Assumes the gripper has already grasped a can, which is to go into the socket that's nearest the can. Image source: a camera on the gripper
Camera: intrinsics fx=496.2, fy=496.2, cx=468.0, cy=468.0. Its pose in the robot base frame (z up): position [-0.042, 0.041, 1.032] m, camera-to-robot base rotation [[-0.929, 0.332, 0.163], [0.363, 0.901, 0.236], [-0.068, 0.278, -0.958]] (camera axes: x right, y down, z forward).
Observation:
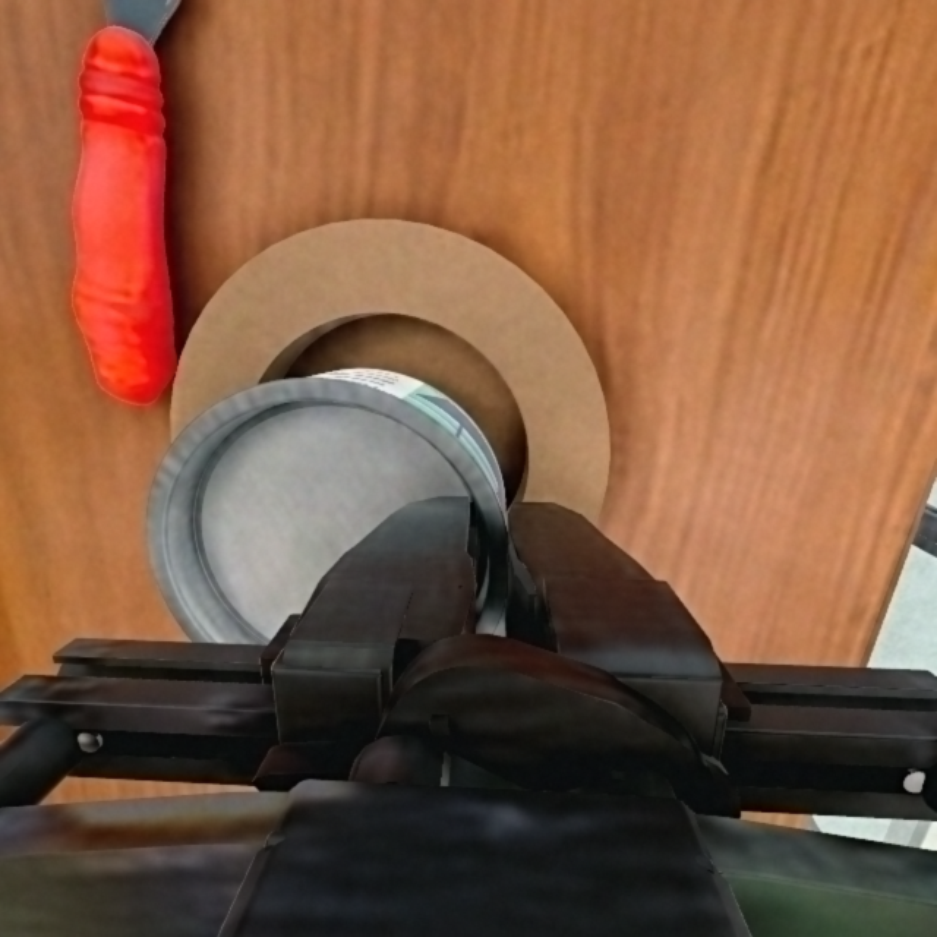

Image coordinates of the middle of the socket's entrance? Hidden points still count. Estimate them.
[384, 462]
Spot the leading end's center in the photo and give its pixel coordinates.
[370, 504]
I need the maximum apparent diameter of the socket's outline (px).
291
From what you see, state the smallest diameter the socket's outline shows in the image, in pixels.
271
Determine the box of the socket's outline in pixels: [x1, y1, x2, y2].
[243, 313, 528, 590]
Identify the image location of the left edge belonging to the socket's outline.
[244, 459]
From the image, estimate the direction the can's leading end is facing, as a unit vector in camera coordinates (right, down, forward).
[0.07, -0.28, 0.96]
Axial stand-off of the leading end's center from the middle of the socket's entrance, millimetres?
1.9 mm
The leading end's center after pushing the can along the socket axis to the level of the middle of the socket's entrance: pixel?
[372, 501]
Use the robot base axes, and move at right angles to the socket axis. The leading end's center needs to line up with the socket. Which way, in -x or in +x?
-x
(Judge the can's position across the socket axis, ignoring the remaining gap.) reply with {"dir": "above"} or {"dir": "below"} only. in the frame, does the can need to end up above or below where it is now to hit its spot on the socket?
{"dir": "above"}
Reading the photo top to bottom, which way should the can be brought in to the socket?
Toward the top
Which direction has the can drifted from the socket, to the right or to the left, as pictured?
It has drifted to the left.
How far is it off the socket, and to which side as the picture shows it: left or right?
3.5 mm to the left
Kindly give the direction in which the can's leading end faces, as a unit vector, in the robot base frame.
[0.00, 0.00, -1.00]
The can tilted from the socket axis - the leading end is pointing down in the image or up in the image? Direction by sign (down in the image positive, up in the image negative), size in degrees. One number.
0.1
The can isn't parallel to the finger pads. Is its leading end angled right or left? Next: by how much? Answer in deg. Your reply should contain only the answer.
1.0° right
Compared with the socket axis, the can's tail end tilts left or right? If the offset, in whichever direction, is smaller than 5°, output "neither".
neither
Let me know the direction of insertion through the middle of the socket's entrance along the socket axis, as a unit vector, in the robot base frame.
[0.00, 0.00, -1.00]
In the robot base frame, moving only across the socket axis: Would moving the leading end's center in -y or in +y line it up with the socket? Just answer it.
-y
